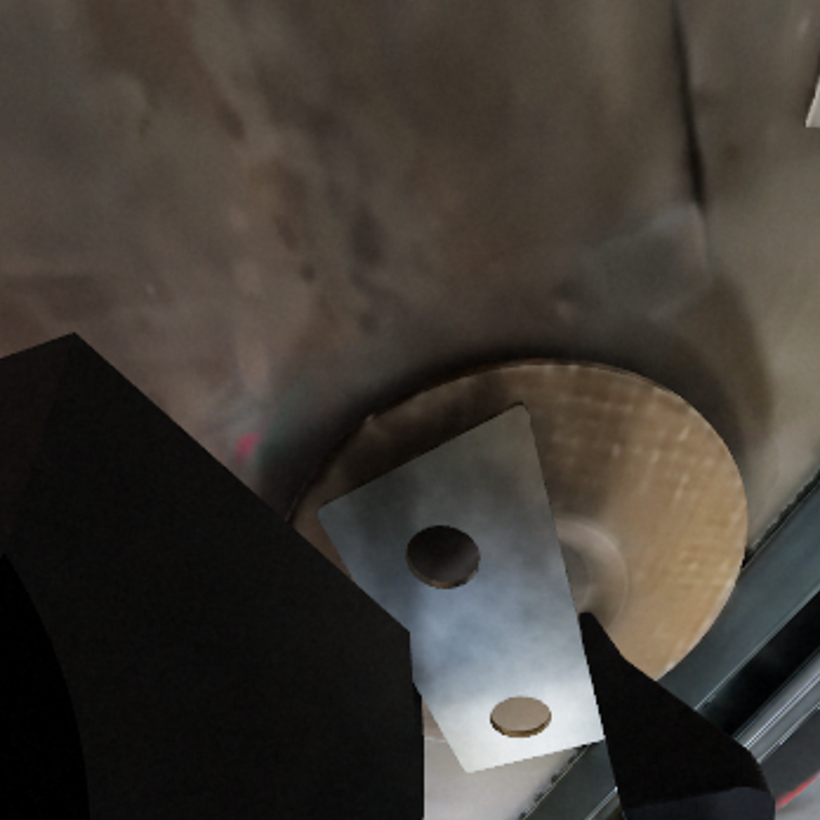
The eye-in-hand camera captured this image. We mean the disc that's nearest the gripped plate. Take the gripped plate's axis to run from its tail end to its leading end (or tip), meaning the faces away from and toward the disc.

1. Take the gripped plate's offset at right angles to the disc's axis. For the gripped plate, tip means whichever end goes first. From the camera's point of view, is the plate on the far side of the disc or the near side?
The near side

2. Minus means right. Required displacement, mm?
-12.6 mm

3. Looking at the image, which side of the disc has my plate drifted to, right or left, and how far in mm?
Left, 12.6 mm

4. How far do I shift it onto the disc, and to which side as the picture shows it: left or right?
12.6 mm to the right

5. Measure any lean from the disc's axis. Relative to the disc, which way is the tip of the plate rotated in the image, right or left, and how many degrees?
Right, 9 degrees

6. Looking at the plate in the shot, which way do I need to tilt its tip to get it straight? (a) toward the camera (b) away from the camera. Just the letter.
a

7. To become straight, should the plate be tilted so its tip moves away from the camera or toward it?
It should be tilted so its tip moves toward the camera.

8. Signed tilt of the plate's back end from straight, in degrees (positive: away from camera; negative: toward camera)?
-8°
